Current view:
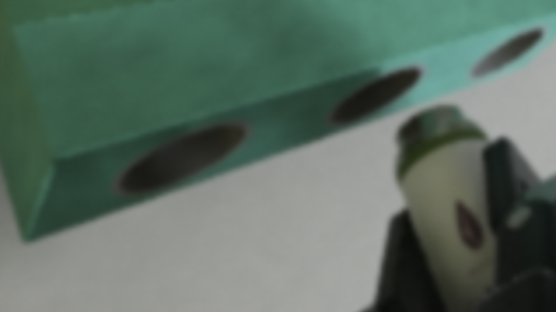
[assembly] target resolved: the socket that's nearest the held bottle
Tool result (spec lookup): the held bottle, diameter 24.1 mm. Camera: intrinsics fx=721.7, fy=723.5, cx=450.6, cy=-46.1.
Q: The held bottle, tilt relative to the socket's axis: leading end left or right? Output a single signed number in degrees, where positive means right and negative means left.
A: 5

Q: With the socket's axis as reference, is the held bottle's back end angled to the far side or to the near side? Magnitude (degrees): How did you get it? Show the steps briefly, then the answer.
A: If it were straight, the held bottle would be seen about 79° from end-on
It's seen about 60° from end-on
Its back end leans 79 - 60 = 19° to the near side, so its leading end points to the far side
Final answer: 19° to the near side

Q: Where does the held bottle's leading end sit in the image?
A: [429, 129]

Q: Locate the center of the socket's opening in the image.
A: [377, 96]

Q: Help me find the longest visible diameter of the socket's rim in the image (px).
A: 103

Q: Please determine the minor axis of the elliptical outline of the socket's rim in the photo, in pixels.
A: 27

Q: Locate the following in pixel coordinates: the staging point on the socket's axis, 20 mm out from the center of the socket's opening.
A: [416, 169]

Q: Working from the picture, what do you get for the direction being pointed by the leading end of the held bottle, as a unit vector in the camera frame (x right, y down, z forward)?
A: [-0.38, -0.65, 0.66]

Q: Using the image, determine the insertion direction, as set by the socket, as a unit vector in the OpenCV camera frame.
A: [-0.49, -0.78, 0.37]

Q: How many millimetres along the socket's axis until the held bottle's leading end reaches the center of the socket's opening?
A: 12.2 mm

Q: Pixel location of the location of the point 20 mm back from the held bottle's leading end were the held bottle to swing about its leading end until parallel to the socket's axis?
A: [470, 202]

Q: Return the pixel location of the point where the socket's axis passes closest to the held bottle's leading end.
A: [400, 140]

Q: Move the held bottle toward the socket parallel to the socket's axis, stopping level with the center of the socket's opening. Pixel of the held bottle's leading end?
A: [406, 87]
